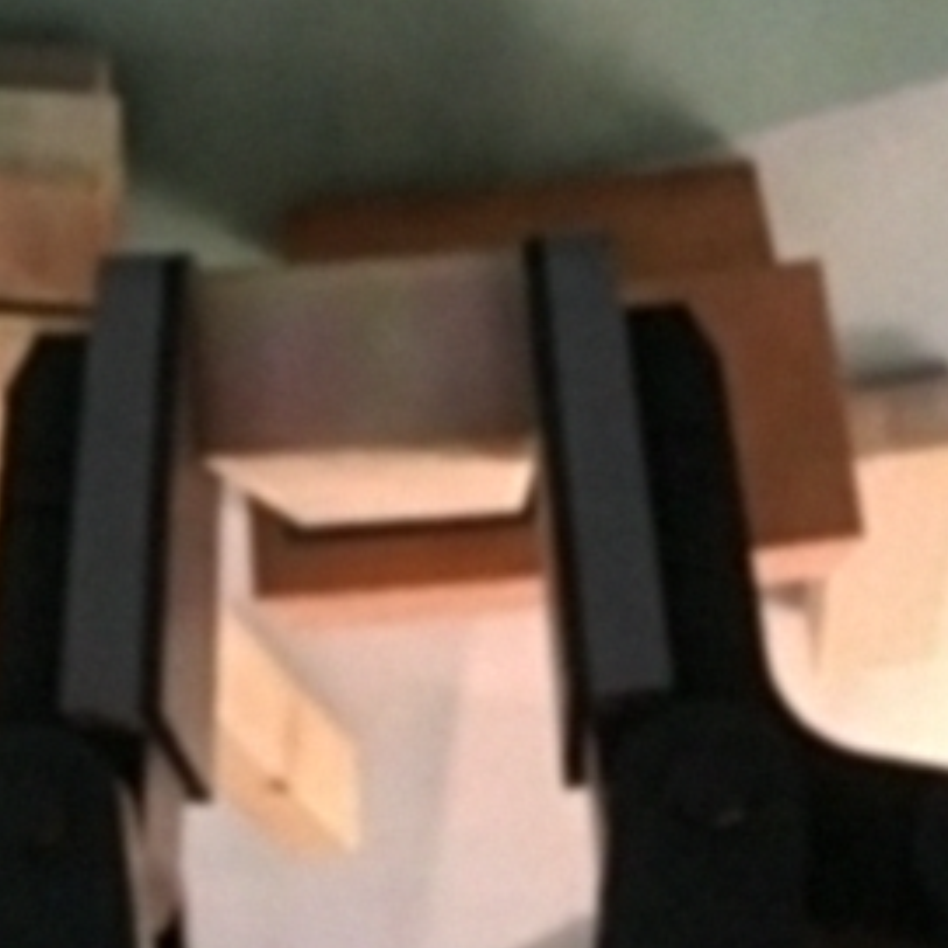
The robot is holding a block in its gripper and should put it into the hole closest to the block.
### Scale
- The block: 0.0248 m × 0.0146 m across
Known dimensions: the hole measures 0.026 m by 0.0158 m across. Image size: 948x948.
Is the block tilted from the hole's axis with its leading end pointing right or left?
Left
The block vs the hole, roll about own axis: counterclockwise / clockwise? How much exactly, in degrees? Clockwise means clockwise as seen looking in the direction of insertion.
Clockwise, 1°
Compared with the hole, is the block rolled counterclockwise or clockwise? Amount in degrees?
Clockwise, 1°
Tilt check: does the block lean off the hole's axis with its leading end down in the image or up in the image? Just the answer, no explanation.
Up
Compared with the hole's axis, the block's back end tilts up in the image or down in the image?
Down
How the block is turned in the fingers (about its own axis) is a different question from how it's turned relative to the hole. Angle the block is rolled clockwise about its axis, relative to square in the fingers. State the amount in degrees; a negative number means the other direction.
-1
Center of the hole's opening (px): (413, 456)
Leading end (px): (405, 453)
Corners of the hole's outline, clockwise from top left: (295, 399), (521, 378), (535, 512), (303, 532)
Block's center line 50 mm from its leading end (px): (379, 398)
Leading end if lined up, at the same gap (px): (411, 451)
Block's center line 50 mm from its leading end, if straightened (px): (353, 344)
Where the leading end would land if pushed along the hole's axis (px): (407, 458)
